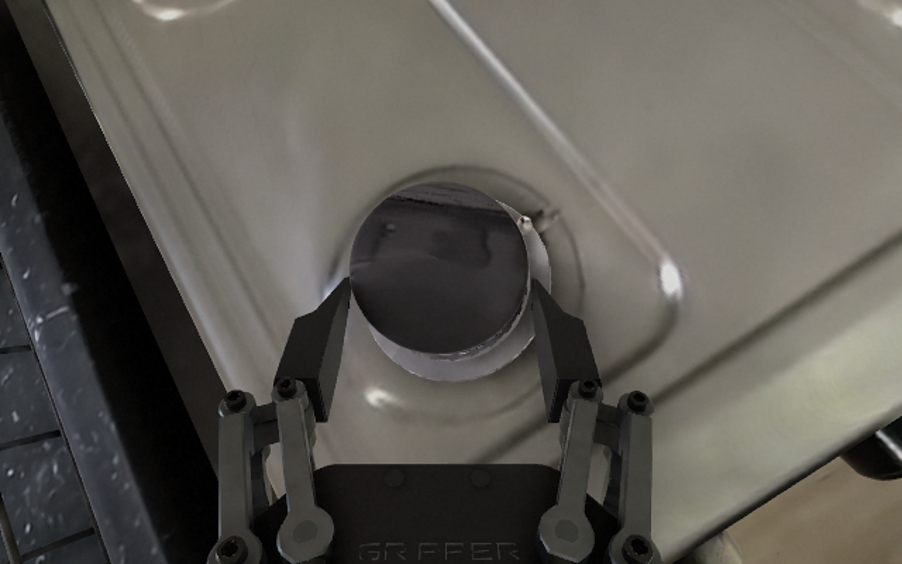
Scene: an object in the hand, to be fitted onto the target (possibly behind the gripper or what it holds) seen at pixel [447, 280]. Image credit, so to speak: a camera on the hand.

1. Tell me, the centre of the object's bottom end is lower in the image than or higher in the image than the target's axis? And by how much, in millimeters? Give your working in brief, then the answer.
Leading end at (439, 265), target at (447, 280)
Gap along the axis ≈ 10.9 mm
Pushed straight on, it lands at (446, 271)
Its miss has a component of 8.5 px up in the image
Scale that way ≈ 2.36 px/mm
Offset = 8.5 / 2.36 = 3.6 mm
=> Higher, 3.6 mm

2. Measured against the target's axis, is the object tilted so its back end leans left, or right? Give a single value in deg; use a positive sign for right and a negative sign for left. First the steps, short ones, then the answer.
Leading end at (439, 265)
10 mm back along its center line: (439, 256)
If it were straight, that would be at (432, 259)
The difference has a component of 6.5 px right
At about 2.57 px/mm, that's 6.5 / 2.57 = 2.5 mm
Its back end leans asin(2.5 / 10) = 14° that way, so its leading end points left
=> 14

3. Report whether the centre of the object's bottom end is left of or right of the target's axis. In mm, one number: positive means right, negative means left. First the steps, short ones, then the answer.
Leading end at (439, 265), target at (447, 280)
Gap along the axis ≈ 10.9 mm
Pushed straight on, it lands at (446, 271)
Its miss has a component of 1.5 px left
Scale that way ≈ 2.35 px/mm
Offset = 1.5 / 2.35 = 0.6 mm
=> -0.6

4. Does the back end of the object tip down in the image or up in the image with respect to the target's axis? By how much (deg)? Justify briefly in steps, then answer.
Leading end at (439, 265)
10 mm back along its center line: (439, 256)
If it were straight, that would be at (432, 259)
The difference has a component of 3.2 px up in the image
At about 2.59 px/mm, that's 3.2 / 2.59 = 1.2 mm
Its back end leans asin(1.2 / 10) = 7° that way, so its leading end points down in the image
=> Up, 7°
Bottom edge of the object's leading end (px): (439, 355)
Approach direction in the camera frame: [0.24, 0.20, 0.95]
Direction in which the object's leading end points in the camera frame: [-0.01, 0.32, 0.95]
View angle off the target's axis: 19°
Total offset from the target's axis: 3.7 mm
